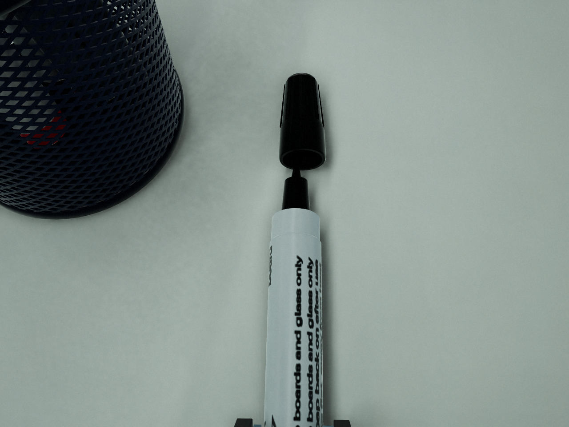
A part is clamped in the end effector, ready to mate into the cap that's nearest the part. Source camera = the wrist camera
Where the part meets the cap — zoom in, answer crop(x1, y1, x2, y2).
crop(250, 120, 360, 230)
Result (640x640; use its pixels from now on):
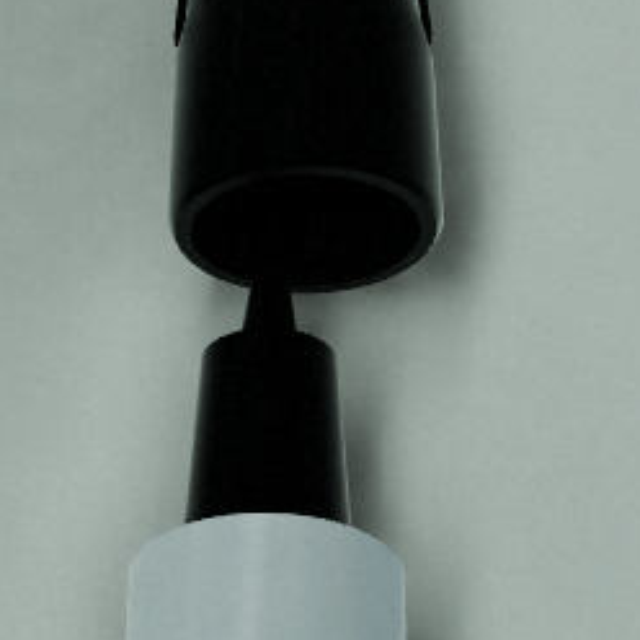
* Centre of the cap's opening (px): (305, 232)
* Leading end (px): (269, 274)
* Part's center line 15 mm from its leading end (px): (267, 499)
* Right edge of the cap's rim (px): (421, 230)
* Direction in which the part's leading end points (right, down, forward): [0.02, -0.89, 0.46]
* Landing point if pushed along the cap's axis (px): (269, 252)

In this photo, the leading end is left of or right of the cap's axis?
Left

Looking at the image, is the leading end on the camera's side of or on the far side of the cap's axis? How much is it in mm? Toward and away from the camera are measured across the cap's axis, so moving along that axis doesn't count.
2.3 mm to the far side

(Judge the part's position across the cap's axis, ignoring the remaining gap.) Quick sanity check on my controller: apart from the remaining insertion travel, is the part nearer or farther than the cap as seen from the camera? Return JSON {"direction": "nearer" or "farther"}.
{"direction": "farther"}

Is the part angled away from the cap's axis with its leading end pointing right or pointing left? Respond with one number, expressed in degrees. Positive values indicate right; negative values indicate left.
+1

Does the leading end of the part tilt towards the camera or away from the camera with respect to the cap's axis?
Away
